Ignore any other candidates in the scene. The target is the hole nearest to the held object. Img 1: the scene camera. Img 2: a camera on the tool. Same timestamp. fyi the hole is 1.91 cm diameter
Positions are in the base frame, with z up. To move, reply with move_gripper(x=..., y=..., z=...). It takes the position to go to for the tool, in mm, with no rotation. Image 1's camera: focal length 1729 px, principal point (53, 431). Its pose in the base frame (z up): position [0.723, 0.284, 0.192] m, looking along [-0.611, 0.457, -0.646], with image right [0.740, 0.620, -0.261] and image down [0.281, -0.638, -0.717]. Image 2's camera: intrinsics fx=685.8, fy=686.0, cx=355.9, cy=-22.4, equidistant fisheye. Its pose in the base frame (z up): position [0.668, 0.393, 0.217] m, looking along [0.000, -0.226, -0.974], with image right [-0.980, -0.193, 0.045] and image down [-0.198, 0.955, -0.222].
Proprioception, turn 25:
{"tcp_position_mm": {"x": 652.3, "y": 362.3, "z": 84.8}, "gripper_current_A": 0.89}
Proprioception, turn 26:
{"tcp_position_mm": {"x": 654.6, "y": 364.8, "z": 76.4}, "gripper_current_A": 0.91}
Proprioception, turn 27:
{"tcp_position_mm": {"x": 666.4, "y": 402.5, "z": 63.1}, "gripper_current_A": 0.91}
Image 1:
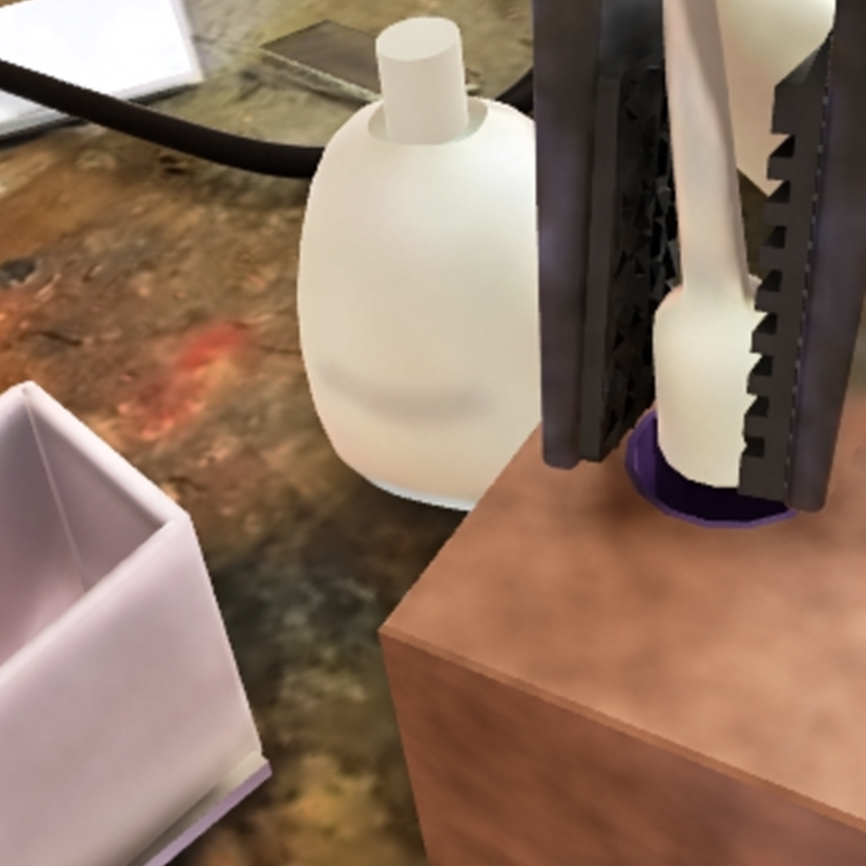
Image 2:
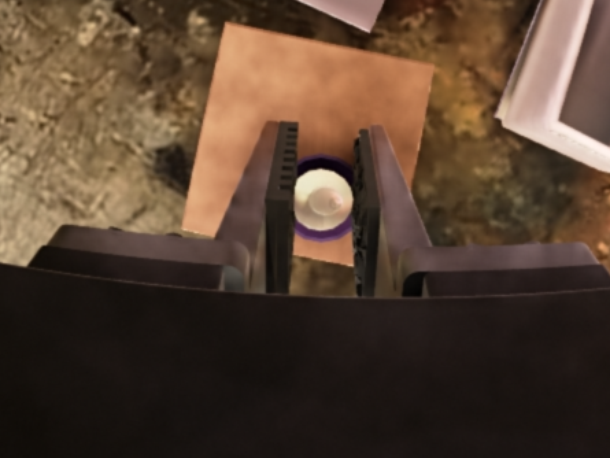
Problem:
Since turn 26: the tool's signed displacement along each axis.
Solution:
{"x": 11.8, "y": 37.7, "z": -13.3}

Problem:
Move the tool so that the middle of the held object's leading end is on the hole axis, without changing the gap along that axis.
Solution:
move_gripper(x=666.3, y=402.4, z=63.1)

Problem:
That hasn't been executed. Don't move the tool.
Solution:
move_gripper(x=666.4, y=402.5, z=63.1)
